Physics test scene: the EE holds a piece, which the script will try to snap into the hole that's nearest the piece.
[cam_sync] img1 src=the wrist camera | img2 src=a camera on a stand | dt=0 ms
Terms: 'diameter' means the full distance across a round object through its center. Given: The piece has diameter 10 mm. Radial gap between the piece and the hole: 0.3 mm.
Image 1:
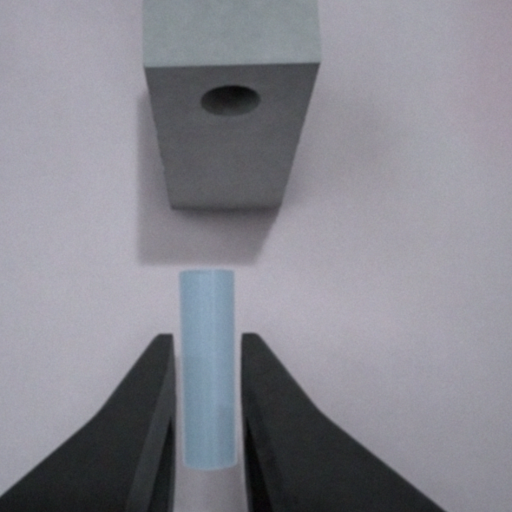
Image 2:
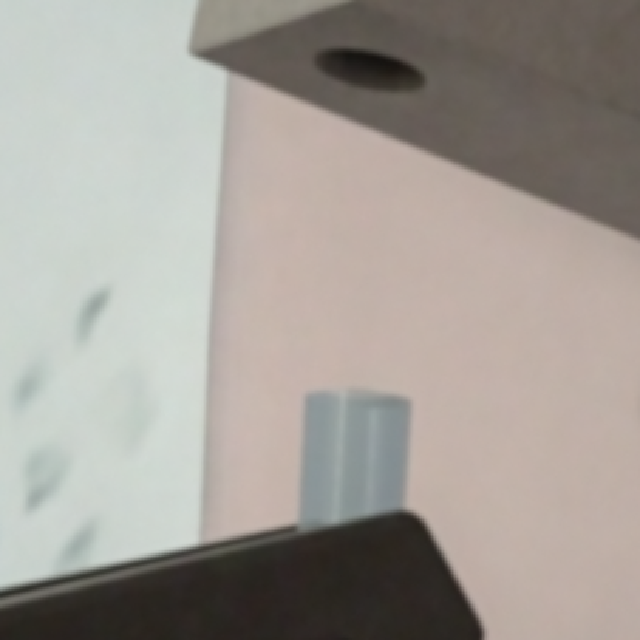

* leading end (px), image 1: (206, 268)
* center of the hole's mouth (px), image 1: (230, 101)
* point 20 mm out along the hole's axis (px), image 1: (234, 209)
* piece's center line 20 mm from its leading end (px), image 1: (208, 383)
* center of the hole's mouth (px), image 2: (369, 70)
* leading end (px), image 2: (358, 393)
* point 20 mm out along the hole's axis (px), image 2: (325, 276)
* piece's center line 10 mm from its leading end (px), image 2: (352, 501)
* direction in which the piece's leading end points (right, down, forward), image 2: [0.06, -0.99, 0.16]
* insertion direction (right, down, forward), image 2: [0.20, -0.95, 0.26]
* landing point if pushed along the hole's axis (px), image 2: (417, 112)
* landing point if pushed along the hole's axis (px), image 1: (202, 126)
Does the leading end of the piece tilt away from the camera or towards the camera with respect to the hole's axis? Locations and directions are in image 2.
towards
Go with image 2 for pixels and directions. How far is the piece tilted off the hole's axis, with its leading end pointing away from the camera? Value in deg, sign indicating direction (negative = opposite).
-6
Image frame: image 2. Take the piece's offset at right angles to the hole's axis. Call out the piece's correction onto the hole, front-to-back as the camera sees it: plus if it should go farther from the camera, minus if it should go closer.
-9 mm
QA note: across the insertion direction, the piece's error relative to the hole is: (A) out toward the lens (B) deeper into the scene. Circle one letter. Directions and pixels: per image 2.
B
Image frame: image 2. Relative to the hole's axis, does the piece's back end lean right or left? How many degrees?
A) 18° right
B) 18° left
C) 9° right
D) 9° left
C
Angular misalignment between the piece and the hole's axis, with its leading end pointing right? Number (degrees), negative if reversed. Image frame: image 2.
-9
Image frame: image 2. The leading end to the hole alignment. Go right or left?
left
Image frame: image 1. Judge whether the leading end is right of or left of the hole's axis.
left
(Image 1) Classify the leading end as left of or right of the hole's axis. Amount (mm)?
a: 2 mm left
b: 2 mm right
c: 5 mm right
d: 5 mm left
d
